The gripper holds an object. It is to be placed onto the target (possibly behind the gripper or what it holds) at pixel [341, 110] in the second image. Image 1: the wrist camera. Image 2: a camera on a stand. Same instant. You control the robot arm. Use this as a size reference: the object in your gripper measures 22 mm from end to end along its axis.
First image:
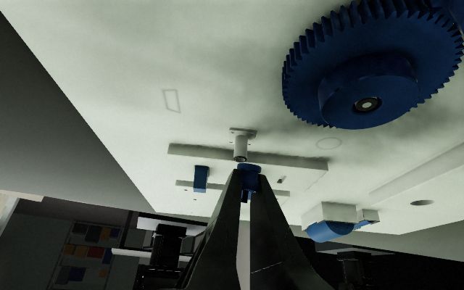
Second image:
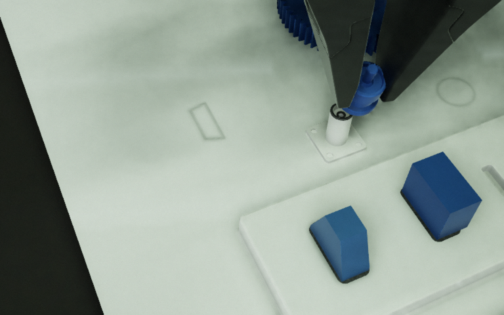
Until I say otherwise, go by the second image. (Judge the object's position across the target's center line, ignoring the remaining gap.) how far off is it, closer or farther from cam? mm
farther, 4.3 mm

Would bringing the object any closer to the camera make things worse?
No

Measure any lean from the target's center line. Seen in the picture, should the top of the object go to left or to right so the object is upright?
left

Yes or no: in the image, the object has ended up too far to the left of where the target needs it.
No

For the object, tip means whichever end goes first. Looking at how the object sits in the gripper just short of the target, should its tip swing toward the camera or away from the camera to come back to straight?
Its tip should swing 15° toward the camera.
